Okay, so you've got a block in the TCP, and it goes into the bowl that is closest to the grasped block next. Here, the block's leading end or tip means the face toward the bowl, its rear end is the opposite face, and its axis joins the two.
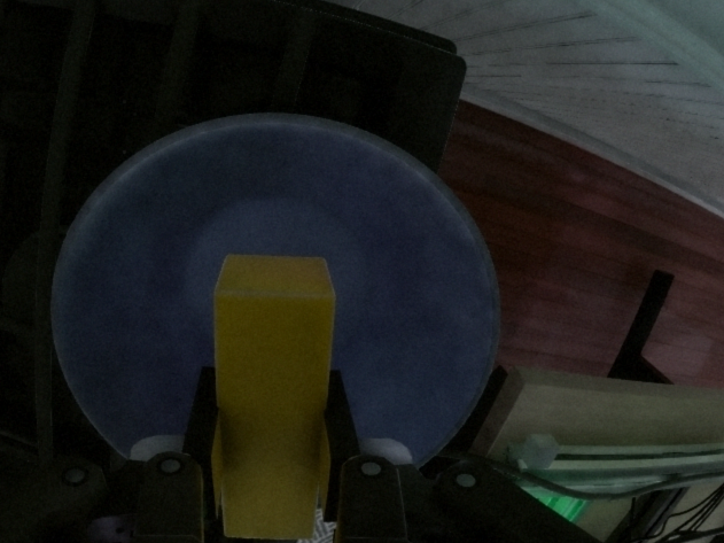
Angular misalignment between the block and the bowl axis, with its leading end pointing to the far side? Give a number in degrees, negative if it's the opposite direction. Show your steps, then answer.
If it were straight, the block would be seen about 35° from end-on
It's seen about 33° from end-on
Its rear end leans 35 - 33 = 2° to the near side, so its leading end points to the far side
So: 2

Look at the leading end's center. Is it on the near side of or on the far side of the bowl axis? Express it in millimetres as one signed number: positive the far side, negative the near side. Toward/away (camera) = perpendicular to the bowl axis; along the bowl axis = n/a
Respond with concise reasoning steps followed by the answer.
Leading end at (272, 384), bowl at (273, 357)
Gap along the axis ≈ 29.8 mm
Pushed straight in, it lands at (273, 336)
Its miss has a component of 20.7 px to the near side
Scale that way ≈ 2.41 px/mm
Offset = 20.7 / 2.41 = 8.6 mm
So: -8.6

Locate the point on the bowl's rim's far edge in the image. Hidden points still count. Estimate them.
(268, 508)

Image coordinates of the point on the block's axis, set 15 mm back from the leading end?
(270, 414)

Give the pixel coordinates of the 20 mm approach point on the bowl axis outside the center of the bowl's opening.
(271, 389)

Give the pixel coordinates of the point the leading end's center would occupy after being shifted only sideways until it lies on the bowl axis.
(271, 407)
